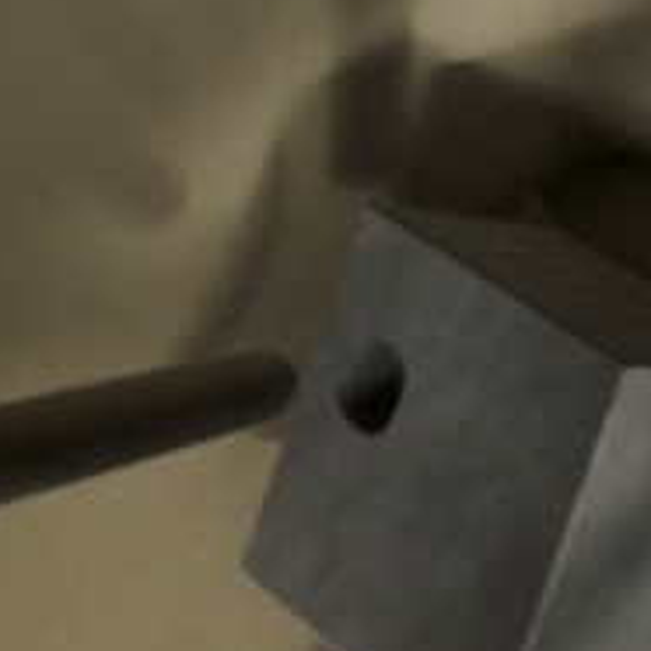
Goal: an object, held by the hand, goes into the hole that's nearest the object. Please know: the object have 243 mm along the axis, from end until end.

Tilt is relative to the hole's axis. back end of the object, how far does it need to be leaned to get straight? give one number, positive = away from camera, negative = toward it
+36°

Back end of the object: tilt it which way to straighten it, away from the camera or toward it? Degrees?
Away from the camera, 36°

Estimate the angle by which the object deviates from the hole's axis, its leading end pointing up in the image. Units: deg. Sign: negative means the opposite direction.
5

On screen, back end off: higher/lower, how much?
Lower, 5°

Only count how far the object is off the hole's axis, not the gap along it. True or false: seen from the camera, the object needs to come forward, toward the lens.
True

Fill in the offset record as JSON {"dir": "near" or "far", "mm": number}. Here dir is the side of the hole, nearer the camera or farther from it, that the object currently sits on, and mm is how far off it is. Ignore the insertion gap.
{"dir": "far", "mm": 6.9}

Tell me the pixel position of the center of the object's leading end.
[264, 382]

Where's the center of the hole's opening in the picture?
[370, 385]

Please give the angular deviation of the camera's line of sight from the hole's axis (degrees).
49°

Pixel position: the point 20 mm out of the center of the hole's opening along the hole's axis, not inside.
[227, 372]

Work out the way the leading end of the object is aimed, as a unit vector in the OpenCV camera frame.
[0.15, 0.08, 0.99]

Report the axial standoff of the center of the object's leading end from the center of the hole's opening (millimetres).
9.4 mm

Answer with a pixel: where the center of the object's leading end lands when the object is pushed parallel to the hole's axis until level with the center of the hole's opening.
[329, 388]

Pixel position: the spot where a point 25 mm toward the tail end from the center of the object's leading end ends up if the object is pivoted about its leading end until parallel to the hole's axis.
[75, 366]

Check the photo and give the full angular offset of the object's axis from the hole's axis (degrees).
36°
